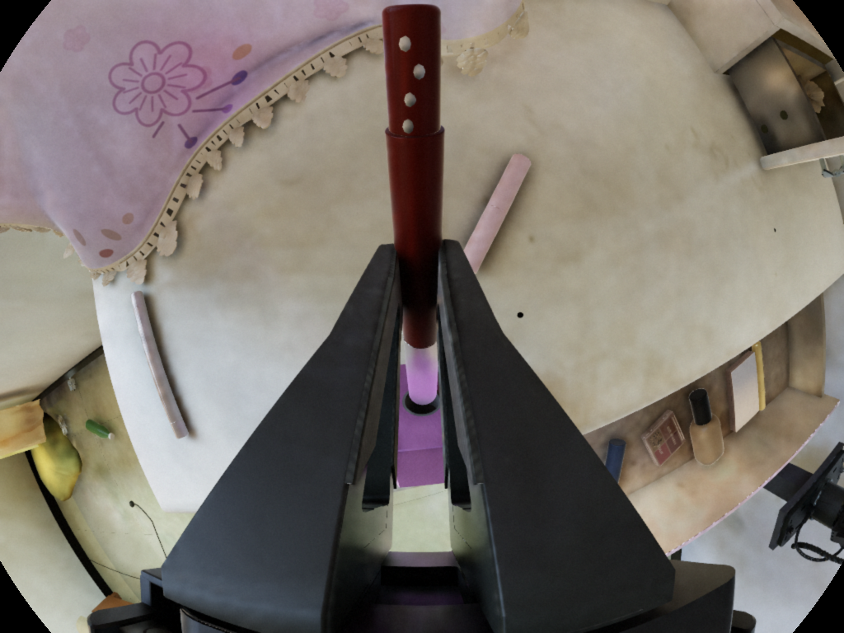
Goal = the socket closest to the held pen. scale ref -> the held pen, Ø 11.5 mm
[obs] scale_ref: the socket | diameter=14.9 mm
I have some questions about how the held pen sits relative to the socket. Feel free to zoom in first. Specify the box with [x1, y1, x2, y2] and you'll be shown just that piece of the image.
[380, 300, 520, 440]
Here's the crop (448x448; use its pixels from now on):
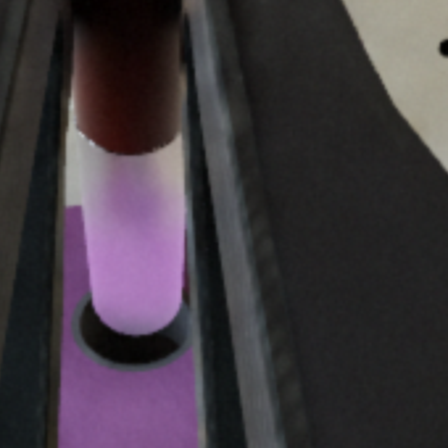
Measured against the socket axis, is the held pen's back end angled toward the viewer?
yes
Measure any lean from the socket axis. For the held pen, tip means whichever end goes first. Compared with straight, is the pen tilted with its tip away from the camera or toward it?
It's tilted with its tip away from the camera.
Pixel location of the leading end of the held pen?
[137, 297]
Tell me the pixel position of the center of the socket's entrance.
[135, 321]
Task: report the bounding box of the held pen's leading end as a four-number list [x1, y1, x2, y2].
[92, 258, 181, 337]
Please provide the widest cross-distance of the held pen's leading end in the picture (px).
89
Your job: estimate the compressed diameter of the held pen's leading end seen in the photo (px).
78
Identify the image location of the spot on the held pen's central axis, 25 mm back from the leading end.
[133, 195]
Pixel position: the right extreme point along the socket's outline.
[191, 318]
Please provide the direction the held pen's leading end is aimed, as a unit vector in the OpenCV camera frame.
[0.02, 0.64, 0.77]
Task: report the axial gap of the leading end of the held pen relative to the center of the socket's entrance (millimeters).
5.1
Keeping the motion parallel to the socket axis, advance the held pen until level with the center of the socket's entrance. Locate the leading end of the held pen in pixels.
[138, 322]
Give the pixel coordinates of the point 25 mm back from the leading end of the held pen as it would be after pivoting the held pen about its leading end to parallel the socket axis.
[129, 151]
